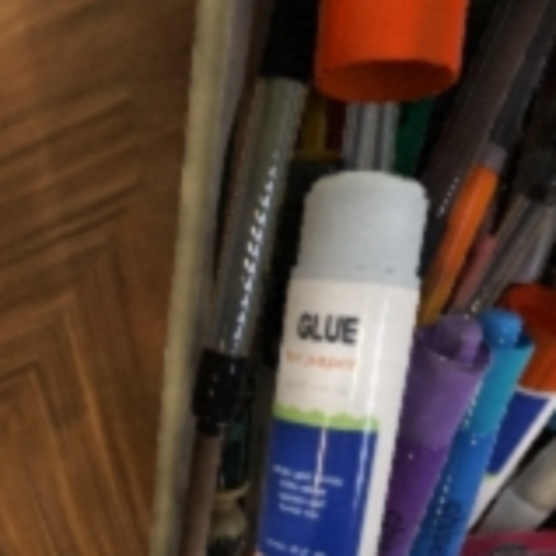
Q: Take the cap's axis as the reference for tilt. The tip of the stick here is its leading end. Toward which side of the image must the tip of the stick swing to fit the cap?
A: Left
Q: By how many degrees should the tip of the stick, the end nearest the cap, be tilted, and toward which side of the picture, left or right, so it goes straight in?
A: 3° to the left
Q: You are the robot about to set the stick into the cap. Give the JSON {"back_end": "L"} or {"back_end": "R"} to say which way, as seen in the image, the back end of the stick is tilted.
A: {"back_end": "L"}
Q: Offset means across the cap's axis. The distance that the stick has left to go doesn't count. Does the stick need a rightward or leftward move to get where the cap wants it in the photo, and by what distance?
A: Rightward, 2 mm
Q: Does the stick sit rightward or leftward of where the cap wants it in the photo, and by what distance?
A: Leftward, 2 mm
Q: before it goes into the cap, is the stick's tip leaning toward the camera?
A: no
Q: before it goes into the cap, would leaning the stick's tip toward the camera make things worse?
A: no
